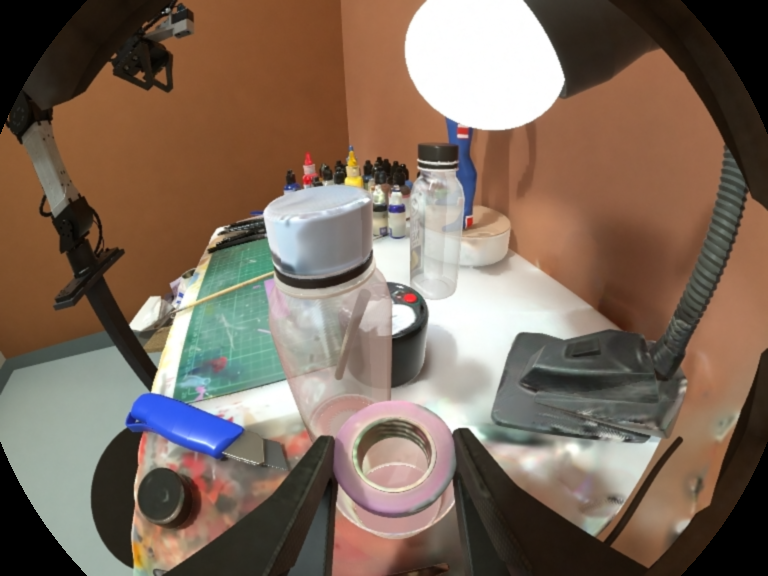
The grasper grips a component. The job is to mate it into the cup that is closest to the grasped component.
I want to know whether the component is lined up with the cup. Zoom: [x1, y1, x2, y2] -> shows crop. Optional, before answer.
[260, 326, 510, 576]
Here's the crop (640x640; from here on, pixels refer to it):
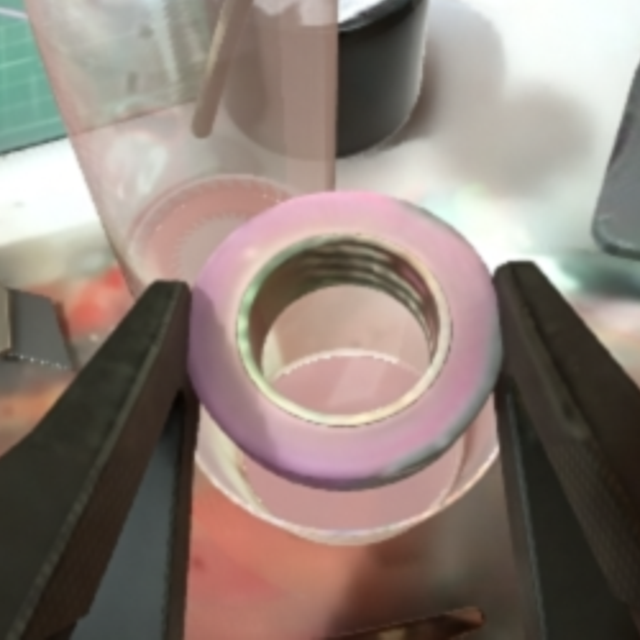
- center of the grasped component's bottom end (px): (345, 358)
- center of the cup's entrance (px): (345, 372)
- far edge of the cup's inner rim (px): (340, 232)
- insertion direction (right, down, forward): [0.04, 0.83, 0.56]
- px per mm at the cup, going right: 6.4
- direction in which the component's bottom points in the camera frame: [0.04, 0.78, 0.62]
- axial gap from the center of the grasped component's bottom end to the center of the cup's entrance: 5.6 mm
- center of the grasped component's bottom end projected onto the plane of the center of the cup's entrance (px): (346, 370)
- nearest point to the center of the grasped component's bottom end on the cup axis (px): (344, 360)

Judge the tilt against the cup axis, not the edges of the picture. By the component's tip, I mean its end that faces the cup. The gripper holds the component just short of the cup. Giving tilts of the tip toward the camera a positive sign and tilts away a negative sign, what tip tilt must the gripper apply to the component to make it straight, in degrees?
+5°

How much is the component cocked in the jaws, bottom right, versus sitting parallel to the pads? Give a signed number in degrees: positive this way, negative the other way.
0

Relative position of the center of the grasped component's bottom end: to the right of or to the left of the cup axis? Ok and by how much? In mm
right, 0.1 mm
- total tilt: 5°
